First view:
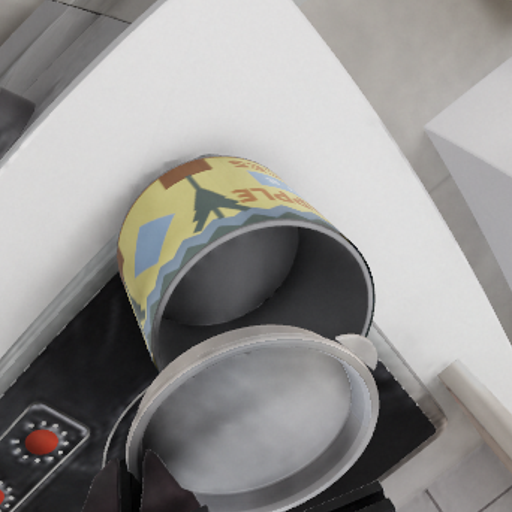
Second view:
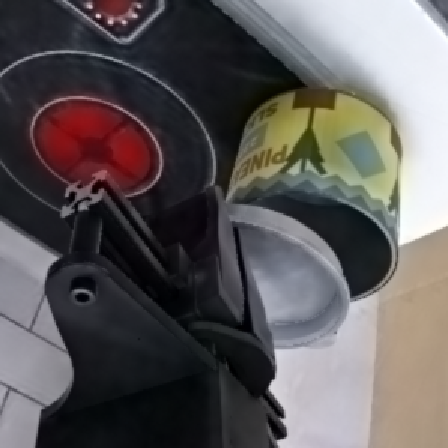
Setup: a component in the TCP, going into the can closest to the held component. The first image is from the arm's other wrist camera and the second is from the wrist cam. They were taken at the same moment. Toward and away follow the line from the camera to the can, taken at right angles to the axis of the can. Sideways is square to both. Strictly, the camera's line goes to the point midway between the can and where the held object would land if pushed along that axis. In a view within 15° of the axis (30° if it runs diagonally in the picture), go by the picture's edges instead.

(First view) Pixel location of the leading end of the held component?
(247, 417)

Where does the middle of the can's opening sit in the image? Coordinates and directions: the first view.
(268, 328)

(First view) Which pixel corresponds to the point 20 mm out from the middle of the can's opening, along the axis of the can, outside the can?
(298, 372)

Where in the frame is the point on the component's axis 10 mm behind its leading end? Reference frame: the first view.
(258, 445)

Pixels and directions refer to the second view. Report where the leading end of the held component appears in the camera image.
(253, 268)

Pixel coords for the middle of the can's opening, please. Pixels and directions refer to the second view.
(306, 253)

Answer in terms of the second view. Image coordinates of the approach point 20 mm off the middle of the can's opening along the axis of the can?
(298, 301)

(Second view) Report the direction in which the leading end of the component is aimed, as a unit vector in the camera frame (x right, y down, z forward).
[0.27, -0.77, 0.58]

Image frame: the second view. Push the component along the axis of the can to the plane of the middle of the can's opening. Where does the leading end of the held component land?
(261, 229)

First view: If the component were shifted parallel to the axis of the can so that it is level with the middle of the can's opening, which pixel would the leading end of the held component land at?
(228, 379)

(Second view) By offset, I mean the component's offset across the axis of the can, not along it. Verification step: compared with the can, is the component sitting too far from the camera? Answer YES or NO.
NO

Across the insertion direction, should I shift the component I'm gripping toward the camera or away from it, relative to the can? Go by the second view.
I should shift it away from the camera.

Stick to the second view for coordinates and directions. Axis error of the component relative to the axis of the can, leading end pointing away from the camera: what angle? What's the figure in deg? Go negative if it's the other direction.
2

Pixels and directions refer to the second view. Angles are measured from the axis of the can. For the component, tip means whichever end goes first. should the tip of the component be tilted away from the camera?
no
